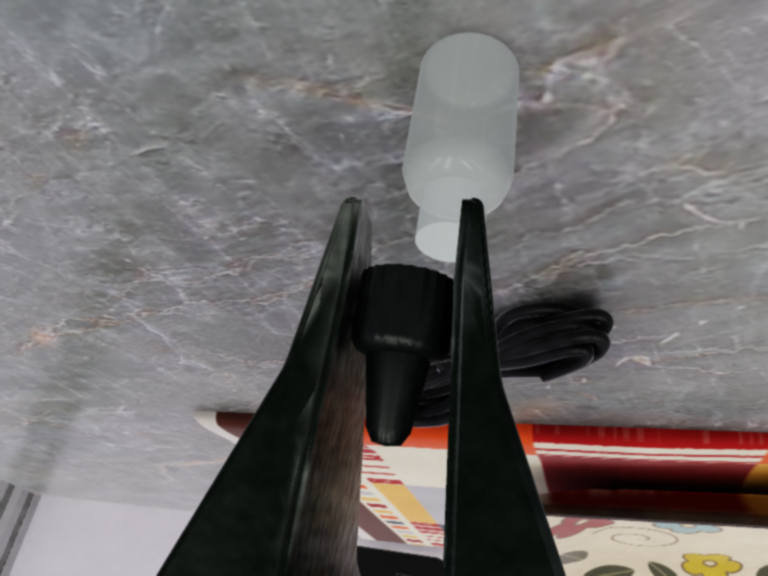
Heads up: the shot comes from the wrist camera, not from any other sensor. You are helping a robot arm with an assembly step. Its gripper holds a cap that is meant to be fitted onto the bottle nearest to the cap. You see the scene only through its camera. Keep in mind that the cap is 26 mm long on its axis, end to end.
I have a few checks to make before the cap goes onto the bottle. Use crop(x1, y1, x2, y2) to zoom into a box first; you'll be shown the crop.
crop(260, 160, 620, 520)
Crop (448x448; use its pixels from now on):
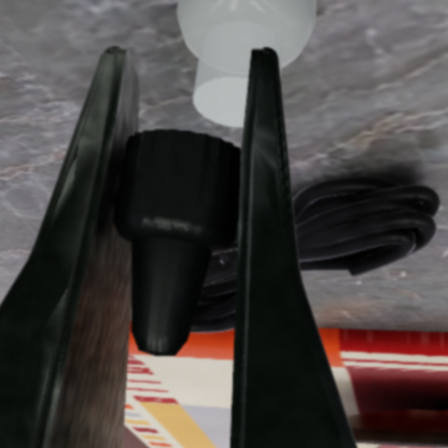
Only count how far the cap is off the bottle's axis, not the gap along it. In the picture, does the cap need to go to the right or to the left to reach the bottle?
It needs to go to the right.
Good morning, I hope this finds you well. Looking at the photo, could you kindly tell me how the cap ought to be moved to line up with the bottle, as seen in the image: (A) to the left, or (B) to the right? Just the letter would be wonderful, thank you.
B
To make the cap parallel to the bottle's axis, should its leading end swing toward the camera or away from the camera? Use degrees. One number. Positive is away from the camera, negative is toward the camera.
14
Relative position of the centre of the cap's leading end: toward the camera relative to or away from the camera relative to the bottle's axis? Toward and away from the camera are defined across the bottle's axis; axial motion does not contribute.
Toward
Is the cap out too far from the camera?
No
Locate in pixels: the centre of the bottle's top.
[235, 103]
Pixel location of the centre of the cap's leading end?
[185, 149]
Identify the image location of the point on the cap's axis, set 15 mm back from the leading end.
[169, 265]
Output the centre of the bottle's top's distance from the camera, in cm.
11.3 cm
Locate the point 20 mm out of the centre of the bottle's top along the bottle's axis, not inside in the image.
[220, 234]
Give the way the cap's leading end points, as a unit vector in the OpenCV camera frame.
[0.14, -0.95, 0.29]
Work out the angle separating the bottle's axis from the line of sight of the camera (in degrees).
54°
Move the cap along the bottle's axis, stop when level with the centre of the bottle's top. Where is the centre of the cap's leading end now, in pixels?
[195, 84]
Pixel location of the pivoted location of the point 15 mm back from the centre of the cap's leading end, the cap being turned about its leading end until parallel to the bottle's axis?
[169, 256]
